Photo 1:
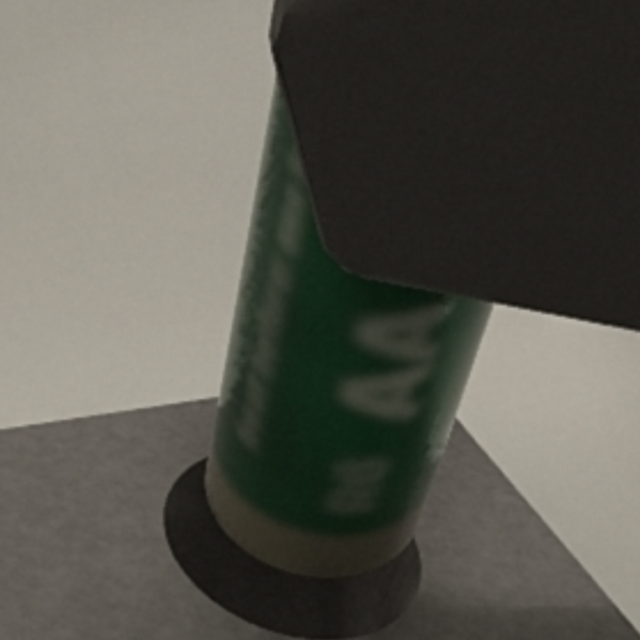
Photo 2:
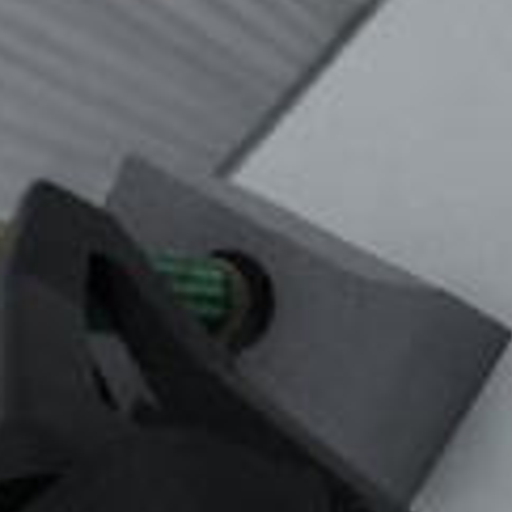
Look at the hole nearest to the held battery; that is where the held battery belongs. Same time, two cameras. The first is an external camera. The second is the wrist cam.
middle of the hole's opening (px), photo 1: [294, 537]
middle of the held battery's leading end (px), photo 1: [312, 497]
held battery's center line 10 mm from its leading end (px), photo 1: [339, 391]
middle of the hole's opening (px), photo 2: [224, 302]
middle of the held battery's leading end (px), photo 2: [215, 302]
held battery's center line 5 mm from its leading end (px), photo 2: [196, 299]
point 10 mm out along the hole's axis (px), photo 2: [196, 299]
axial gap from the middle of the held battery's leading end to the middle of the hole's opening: 3.7 mm
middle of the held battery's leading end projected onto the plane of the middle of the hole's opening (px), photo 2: [225, 303]
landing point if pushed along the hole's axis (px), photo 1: [296, 537]
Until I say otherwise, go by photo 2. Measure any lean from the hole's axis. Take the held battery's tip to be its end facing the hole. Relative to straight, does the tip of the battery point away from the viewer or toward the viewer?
toward
